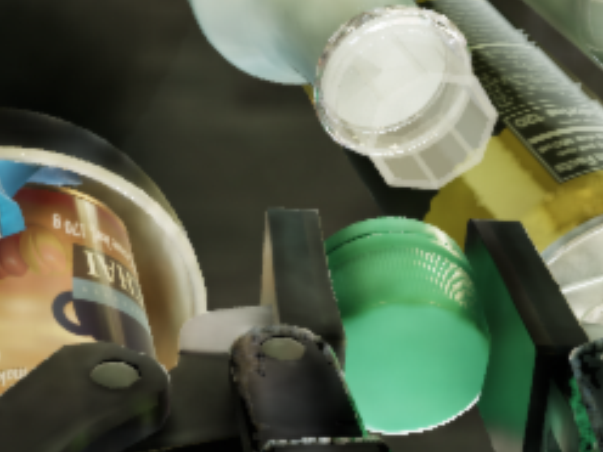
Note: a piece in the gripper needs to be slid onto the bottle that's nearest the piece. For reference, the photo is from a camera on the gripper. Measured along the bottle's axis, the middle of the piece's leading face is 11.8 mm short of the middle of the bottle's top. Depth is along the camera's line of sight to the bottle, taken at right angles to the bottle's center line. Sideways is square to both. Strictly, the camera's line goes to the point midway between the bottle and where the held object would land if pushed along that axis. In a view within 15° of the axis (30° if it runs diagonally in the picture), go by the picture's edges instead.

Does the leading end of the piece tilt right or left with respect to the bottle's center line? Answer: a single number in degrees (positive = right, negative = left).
11
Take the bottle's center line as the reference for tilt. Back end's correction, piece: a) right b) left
a
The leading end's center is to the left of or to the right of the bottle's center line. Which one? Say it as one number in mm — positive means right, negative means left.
-18
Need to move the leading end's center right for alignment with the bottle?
yes
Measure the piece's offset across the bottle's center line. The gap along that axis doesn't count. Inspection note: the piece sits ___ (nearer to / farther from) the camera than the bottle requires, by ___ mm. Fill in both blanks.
Farther from, 10 mm
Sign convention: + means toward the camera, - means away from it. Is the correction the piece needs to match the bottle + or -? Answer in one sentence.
The correction is +.
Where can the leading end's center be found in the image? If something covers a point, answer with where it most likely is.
(385, 285)
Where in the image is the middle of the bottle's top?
(431, 132)
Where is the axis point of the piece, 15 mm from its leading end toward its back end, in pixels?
(398, 354)
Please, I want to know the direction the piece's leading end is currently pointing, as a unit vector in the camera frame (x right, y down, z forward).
[0.02, -0.50, 0.86]
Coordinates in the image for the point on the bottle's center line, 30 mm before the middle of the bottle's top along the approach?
(518, 243)
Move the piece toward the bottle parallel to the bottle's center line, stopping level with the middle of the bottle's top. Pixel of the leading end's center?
(359, 240)
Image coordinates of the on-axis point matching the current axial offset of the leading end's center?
(462, 171)
